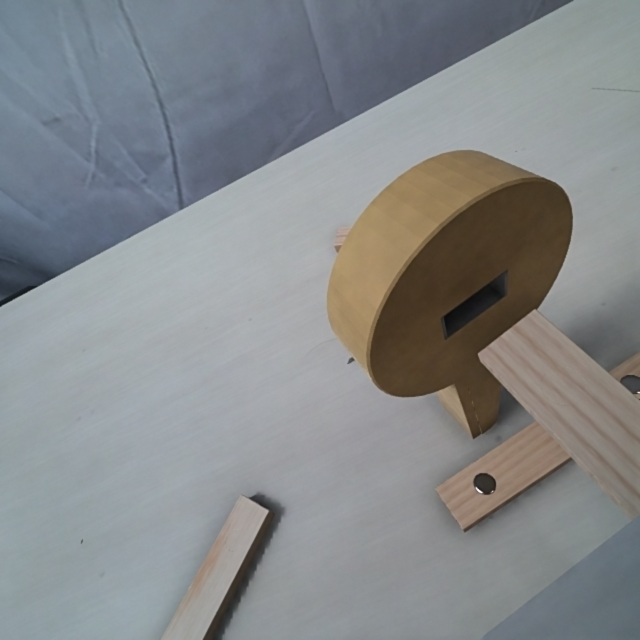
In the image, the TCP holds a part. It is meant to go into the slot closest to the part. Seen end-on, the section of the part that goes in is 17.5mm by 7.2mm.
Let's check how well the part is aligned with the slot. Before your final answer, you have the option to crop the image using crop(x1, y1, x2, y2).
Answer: crop(360, 270, 640, 550)
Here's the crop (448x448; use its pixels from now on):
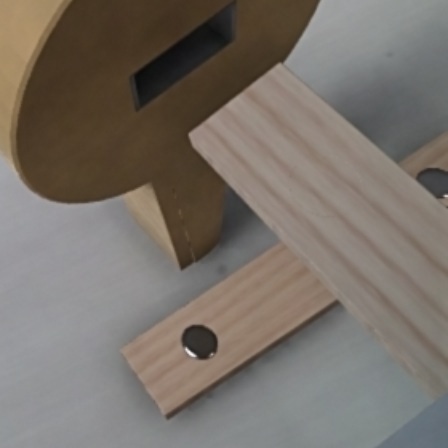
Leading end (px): (234, 104)
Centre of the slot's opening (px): (184, 57)
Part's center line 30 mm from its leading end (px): (398, 264)
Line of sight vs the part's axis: 76°
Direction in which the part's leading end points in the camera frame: [-0.49, -0.69, 0.53]
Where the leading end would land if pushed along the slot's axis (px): (184, 65)
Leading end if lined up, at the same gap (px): (235, 96)
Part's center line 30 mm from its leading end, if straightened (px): (416, 247)
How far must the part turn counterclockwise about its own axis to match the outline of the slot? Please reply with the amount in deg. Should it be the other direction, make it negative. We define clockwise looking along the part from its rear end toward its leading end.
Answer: -12
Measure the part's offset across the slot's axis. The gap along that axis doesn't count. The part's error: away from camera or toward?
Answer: Away from the camera.
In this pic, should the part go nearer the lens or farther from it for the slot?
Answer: Nearer
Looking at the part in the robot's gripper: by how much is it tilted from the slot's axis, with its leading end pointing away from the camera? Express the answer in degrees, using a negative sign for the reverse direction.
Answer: -8
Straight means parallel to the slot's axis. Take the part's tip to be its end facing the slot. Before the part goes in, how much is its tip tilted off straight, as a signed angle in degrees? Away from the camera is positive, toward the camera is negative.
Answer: -8°
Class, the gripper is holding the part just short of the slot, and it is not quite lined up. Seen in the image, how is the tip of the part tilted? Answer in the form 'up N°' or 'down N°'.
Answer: up 6°
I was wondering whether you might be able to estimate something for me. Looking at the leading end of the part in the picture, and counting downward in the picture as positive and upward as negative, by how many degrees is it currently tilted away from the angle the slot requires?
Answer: -6°
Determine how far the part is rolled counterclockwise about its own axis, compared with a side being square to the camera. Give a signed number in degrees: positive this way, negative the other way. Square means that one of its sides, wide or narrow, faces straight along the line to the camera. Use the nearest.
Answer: -11
